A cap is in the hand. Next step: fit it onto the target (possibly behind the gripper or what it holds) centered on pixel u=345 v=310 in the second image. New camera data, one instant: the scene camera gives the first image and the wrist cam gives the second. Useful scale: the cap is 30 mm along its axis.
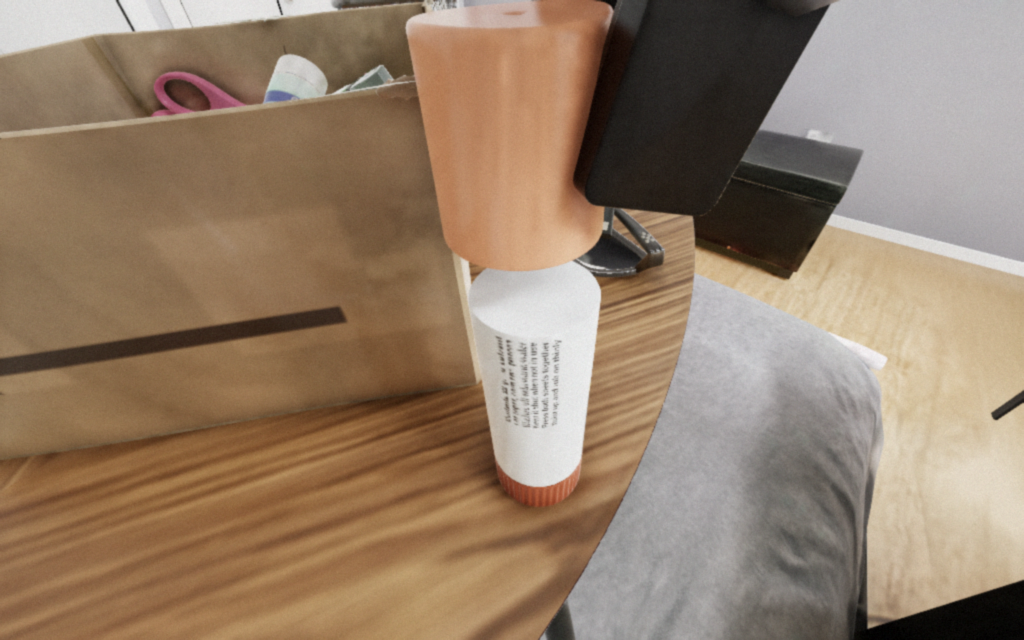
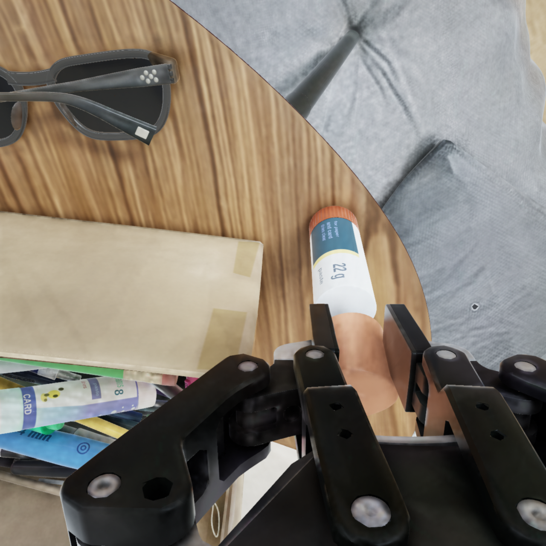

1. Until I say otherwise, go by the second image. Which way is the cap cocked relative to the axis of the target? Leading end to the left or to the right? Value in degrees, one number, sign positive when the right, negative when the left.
-1.2
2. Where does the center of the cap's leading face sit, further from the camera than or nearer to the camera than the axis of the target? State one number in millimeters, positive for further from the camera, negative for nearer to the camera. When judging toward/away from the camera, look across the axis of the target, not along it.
2
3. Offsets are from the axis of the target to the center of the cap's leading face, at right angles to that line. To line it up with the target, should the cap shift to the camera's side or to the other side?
the camera's side
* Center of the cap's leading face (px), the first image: x=522, y=225
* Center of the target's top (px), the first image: x=533, y=290
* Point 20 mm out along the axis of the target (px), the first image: x=531, y=197
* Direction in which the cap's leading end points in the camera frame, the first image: [0.05, 0.72, 0.69]
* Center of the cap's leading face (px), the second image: x=349, y=338
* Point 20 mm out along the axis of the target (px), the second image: x=349, y=342
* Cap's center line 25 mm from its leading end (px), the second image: x=357, y=385
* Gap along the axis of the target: 15 mm
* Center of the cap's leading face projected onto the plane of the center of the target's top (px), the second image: x=345, y=313
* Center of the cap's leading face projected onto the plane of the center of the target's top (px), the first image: x=525, y=293
